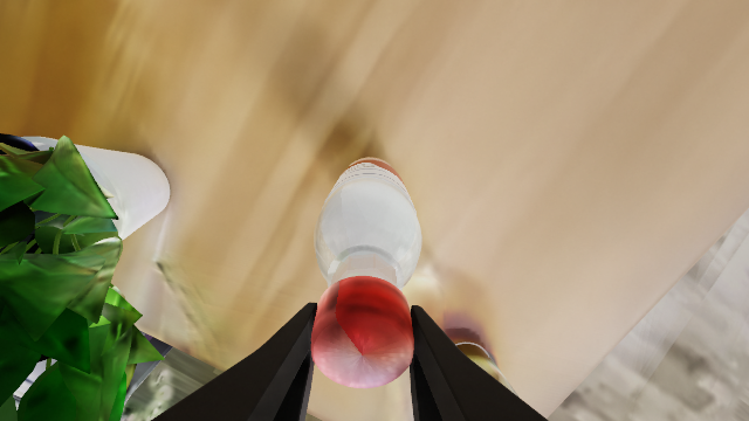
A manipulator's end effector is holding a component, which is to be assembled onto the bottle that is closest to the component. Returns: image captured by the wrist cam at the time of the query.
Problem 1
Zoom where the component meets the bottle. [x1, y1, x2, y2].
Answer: [300, 230, 460, 390]
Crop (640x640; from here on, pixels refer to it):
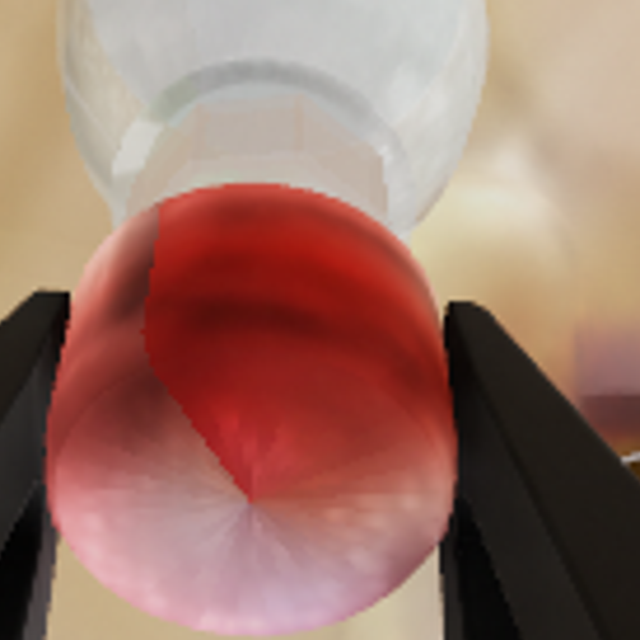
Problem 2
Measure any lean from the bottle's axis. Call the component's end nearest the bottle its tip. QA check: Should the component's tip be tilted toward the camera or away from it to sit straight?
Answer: The tip should be tilted 10° away from the camera.
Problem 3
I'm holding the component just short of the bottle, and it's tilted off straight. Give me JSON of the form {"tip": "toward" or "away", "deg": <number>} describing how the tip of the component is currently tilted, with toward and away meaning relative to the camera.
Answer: {"tip": "toward", "deg": 10}
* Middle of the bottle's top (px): (257, 279)
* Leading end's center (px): (257, 338)
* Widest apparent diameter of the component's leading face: 372 px
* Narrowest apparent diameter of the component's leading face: 291 px
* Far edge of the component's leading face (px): (249, 476)
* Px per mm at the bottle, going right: 10.7
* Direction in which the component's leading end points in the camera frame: [-0.01, -0.42, 0.91]
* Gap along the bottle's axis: 10.0 mm
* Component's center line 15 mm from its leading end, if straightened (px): (251, 450)
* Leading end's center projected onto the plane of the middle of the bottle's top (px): (259, 277)
